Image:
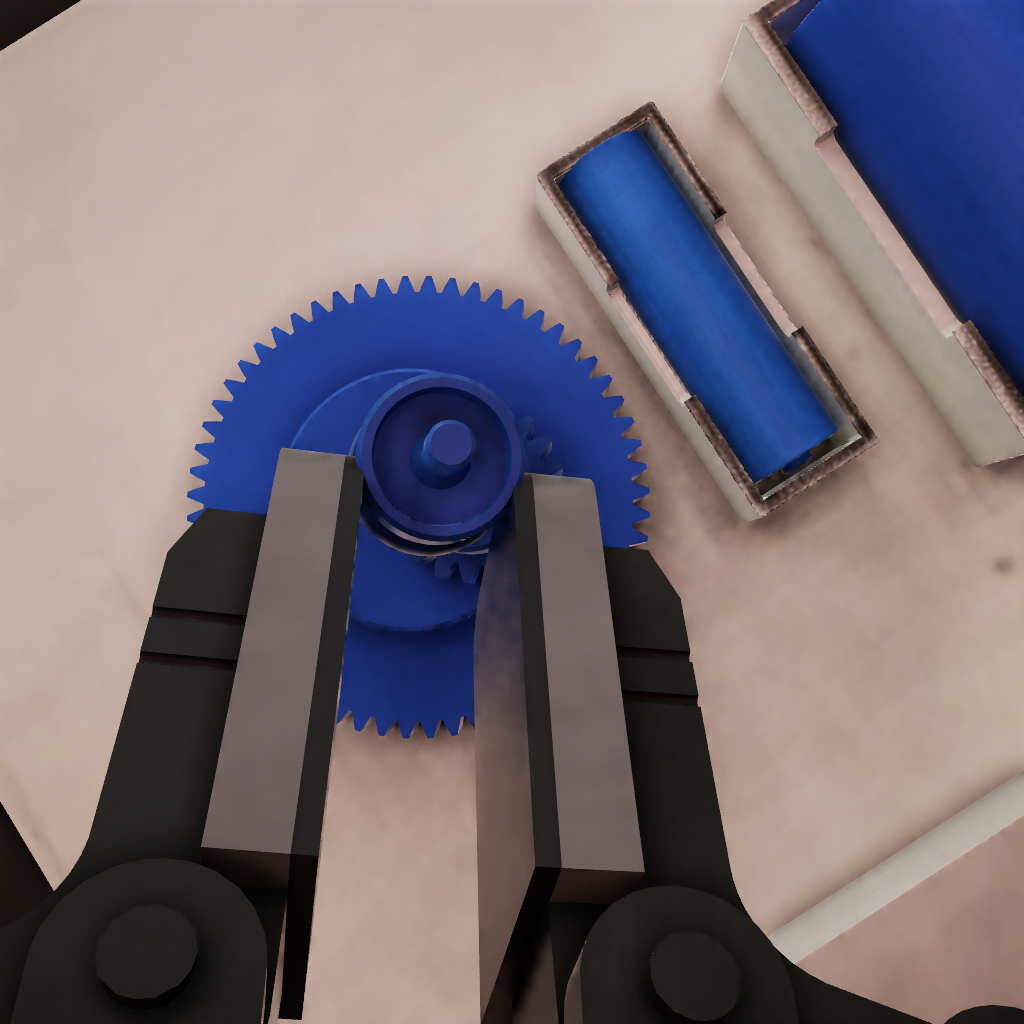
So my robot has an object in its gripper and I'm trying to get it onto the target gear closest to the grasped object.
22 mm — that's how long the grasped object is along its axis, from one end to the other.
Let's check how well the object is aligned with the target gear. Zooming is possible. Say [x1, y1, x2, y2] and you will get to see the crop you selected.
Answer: [310, 280, 620, 590]
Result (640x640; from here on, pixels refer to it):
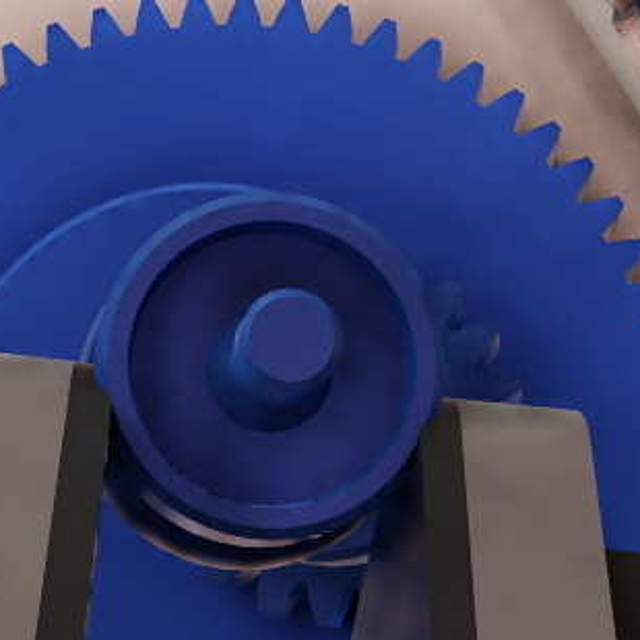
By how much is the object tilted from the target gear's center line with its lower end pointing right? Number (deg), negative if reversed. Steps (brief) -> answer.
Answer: Lower end at (242, 405)
20 mm back along its center line: (285, 346)
If it were straight, that would be at (190, 354)
The difference has a component of 94.4 px right
At about 28.15 px/mm, that's 94.4 / 28.15 = 3.4 mm
Its top leans asin(3.4 / 20) = 10° that way, so its lower end points left
So: -10
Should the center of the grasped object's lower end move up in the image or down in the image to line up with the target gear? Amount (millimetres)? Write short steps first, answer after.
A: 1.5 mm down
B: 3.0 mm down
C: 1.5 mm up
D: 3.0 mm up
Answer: Lower end at (242, 405), target gear at (322, 416)
Gap along the axis ≈ 22.4 mm
Pushed straight on, it lands at (282, 444)
Its miss has a component of 28.3 px down in the image
Scale that way ≈ 19.02 px/mm
Offset = 28.3 / 19.02 = 1.5 mm
So: C
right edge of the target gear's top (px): (469, 415)
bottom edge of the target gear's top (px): (322, 562)
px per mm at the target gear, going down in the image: 19.0
